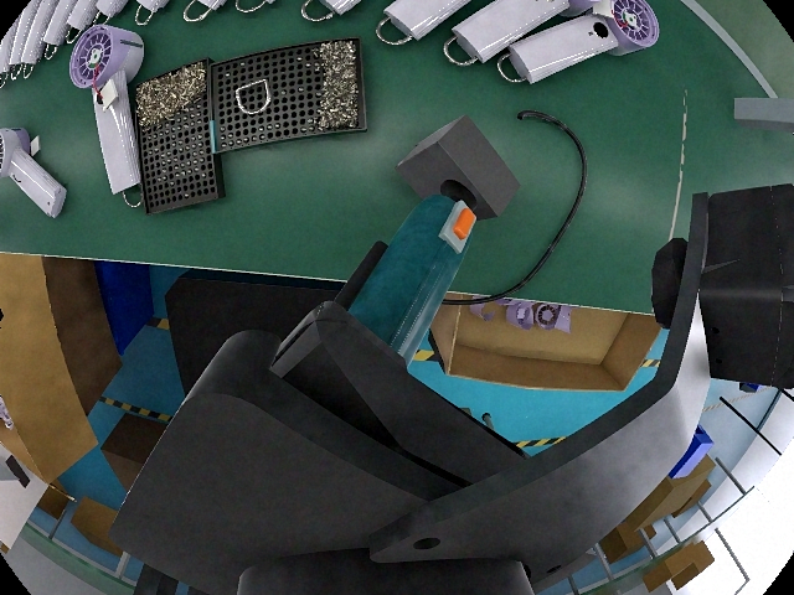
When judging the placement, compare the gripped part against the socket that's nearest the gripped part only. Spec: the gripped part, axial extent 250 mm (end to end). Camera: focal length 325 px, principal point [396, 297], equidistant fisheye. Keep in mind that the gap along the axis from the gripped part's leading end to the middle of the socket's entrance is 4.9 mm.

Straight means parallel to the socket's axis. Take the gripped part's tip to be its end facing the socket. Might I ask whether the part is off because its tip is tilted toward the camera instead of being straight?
No
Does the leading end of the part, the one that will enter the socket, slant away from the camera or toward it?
away
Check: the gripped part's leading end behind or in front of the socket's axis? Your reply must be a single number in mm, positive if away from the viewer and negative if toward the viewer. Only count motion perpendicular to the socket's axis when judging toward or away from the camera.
-0.5
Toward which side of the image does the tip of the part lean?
Left
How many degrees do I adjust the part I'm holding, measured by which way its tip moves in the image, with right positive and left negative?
6°
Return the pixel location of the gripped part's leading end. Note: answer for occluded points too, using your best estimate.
[454, 201]
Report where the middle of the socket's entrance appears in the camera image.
[458, 196]
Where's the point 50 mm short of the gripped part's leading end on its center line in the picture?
[426, 250]
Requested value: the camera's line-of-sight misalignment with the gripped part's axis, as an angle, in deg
38 degrees
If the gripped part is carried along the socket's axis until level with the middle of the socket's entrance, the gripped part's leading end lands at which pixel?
[458, 196]
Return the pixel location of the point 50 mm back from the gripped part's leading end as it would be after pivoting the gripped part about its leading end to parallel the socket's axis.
[409, 256]
